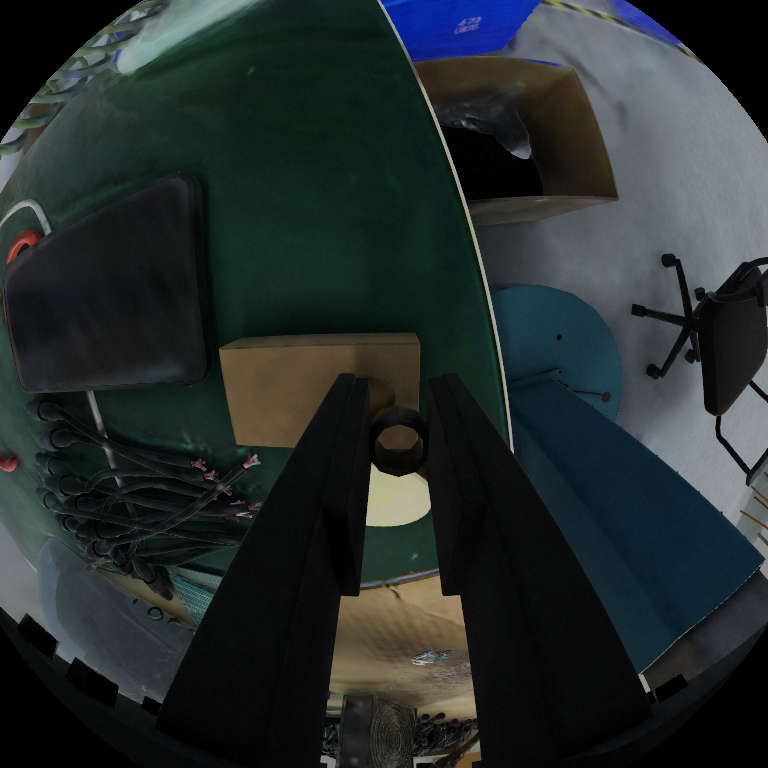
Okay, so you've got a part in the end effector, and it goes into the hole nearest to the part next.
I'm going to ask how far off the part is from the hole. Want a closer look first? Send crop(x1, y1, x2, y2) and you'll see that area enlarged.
crop(290, 320, 460, 490)
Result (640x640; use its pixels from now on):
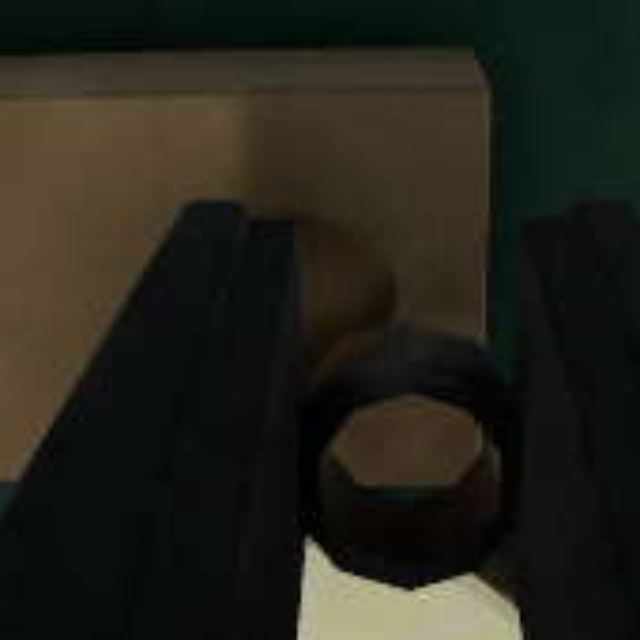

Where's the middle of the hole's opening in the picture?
(288, 311)

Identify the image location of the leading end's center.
(407, 424)

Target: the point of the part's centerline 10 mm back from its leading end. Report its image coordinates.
(410, 478)

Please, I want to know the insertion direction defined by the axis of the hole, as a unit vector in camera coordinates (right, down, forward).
[0.01, -0.33, 0.94]

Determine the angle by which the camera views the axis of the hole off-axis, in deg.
23

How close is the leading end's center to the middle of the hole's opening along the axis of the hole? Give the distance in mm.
12.0 mm

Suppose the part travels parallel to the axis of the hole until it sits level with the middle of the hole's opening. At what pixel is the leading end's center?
(402, 351)

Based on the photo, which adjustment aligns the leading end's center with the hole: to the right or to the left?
Left

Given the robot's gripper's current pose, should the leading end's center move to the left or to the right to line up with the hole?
Left

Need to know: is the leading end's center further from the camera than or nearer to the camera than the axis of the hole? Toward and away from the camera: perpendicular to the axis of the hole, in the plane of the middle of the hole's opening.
Further

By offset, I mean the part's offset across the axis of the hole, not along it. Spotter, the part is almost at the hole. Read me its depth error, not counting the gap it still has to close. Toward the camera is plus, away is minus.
-2.9 mm

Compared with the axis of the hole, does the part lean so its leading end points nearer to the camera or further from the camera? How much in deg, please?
9 deg further

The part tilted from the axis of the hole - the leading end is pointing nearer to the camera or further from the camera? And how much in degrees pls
9 deg further
